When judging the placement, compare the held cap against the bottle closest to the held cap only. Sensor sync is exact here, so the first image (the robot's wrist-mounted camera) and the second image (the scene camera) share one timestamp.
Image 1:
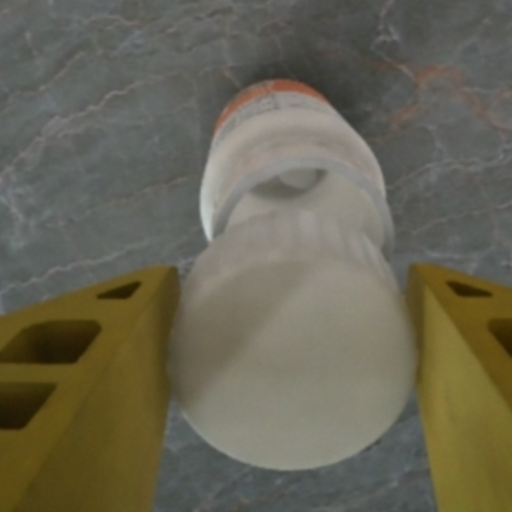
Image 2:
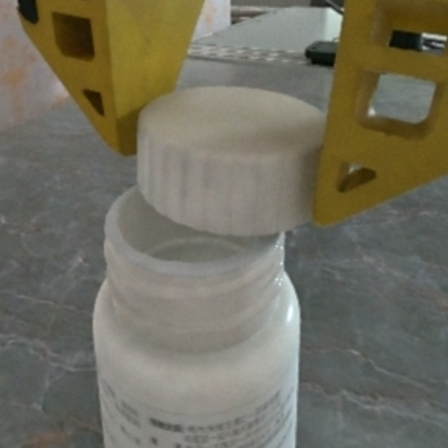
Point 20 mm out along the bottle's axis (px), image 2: (191, 118)
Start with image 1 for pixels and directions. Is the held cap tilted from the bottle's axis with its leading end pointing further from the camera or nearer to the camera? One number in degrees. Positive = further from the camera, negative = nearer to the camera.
0
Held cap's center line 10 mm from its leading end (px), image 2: (233, 135)
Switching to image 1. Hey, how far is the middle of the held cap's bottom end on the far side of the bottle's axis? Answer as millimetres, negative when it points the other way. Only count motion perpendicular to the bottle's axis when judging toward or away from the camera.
11.4
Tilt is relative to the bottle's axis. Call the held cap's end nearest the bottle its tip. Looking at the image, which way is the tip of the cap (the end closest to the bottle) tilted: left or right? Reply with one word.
right
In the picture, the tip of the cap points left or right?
right
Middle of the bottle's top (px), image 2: (193, 210)
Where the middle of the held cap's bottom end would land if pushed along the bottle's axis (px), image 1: (289, 303)
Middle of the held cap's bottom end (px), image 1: (290, 311)
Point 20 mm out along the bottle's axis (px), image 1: (319, 306)
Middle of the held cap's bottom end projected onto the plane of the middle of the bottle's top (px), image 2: (231, 187)
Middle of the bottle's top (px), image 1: (305, 245)
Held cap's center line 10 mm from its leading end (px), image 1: (292, 346)
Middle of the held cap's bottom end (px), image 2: (231, 176)
